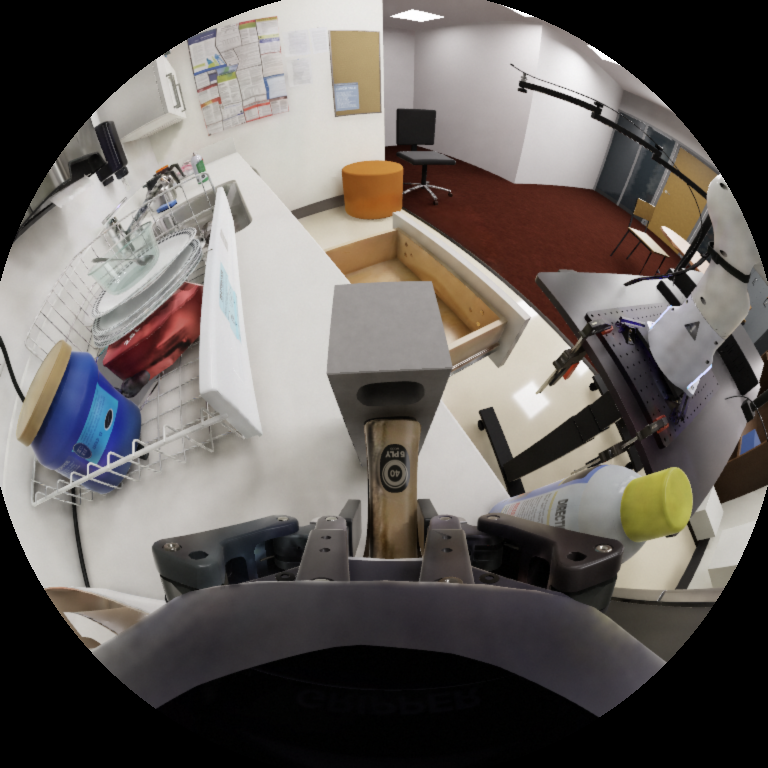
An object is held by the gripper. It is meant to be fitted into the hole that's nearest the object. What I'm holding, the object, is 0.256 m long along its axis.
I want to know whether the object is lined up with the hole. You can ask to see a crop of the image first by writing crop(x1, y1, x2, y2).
crop(240, 370, 500, 630)
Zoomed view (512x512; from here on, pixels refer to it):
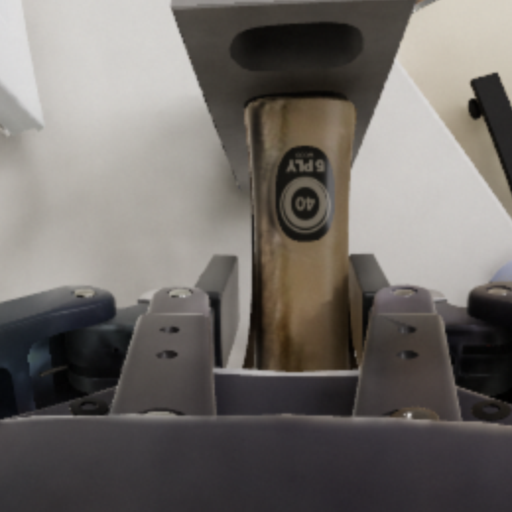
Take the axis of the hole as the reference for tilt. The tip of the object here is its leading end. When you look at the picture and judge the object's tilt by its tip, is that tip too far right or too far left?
The tip is too far right.
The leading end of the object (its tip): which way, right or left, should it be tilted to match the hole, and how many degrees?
Left, 4°
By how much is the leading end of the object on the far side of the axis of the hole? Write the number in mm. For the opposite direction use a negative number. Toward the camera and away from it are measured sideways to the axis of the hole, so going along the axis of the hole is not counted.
-11.1
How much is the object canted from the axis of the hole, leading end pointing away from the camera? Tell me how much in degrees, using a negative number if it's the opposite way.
0
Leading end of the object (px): (300, 109)
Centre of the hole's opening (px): (295, 107)
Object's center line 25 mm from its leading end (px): (299, 190)
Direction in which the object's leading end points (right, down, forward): [0.02, -0.87, 0.50]
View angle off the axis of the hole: 69°
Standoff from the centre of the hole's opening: 4.8 mm
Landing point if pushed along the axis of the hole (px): (299, 94)
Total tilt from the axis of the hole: 4°
